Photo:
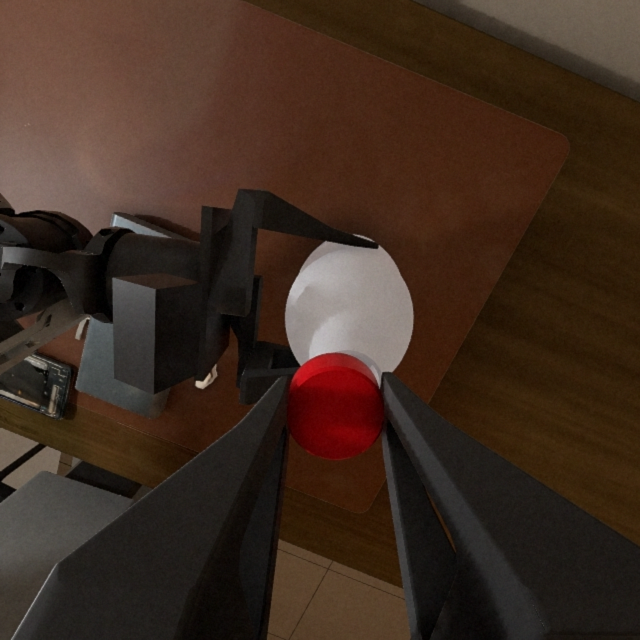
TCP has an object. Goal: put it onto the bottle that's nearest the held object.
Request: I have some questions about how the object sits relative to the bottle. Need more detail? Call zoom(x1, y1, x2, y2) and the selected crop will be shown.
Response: zoom(230, 290, 420, 480)
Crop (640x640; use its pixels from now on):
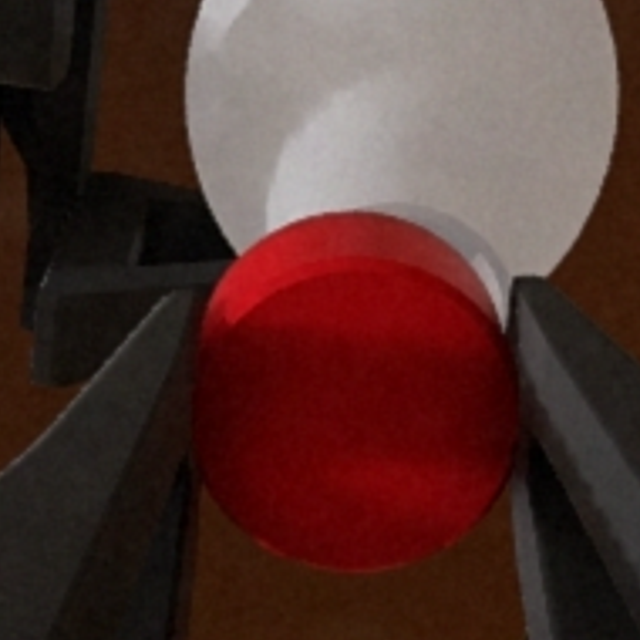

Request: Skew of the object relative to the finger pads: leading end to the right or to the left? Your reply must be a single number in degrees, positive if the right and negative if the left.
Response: 0

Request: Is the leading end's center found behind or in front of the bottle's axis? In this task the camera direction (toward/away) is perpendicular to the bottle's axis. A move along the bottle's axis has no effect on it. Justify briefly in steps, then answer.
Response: Leading end at (351, 356), bottle at (395, 315)
Gap along the axis ≈ 2.2 mm
Pushed straight on, it lands at (351, 346)
Its miss has a component of 34.2 px away from the viewer
Scale that way ≈ 8.82 px/mm
Offset = 34.2 / 8.82 = 3.9 mm
Final answer: behind
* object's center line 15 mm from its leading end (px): (355, 421)
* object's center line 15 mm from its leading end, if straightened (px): (343, 433)
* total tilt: 6 degrees
